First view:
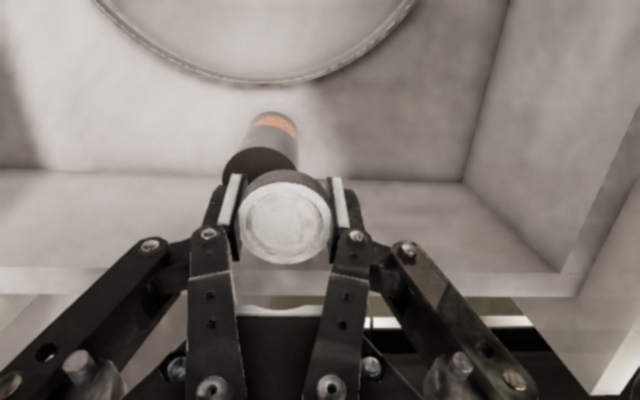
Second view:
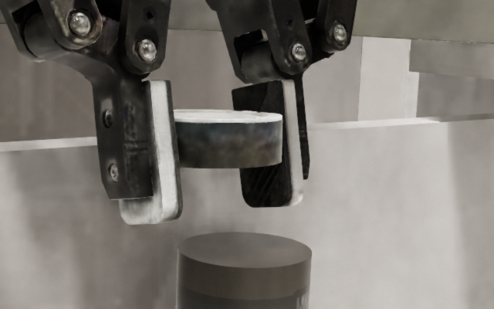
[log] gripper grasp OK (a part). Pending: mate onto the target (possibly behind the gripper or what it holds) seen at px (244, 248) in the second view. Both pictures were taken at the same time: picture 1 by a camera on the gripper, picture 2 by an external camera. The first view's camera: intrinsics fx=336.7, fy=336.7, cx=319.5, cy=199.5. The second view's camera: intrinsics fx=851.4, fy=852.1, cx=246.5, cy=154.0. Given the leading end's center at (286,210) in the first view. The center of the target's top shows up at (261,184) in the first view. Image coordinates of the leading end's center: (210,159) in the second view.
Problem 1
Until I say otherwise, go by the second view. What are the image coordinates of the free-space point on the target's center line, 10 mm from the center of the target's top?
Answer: (246,215)

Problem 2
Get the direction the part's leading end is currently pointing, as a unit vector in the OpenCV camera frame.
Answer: [-0.02, 0.99, 0.11]

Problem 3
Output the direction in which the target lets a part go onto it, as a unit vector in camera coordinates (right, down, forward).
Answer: [-0.04, 0.99, 0.15]

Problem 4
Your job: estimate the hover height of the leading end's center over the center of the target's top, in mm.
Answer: 27.8 mm

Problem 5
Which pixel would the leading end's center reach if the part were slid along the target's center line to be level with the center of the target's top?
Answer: (207,254)

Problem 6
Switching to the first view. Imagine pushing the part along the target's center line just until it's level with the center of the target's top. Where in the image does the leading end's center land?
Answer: (287,185)

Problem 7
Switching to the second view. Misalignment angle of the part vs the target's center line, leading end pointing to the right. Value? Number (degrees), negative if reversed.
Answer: 1

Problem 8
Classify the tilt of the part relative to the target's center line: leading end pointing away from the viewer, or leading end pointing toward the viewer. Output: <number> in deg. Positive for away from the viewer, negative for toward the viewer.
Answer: -3

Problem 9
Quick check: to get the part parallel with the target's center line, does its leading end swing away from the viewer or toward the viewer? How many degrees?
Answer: away, 3°

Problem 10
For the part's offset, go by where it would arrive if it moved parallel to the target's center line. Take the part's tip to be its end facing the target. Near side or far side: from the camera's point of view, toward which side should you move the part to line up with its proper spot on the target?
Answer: Far side

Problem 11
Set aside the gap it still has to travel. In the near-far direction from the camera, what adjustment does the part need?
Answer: Move it farther from the camera.

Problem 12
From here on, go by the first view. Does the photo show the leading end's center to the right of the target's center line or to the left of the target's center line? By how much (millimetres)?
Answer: right, 13.6 mm

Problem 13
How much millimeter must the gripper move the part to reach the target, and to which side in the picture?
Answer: 13.6 mm to the left
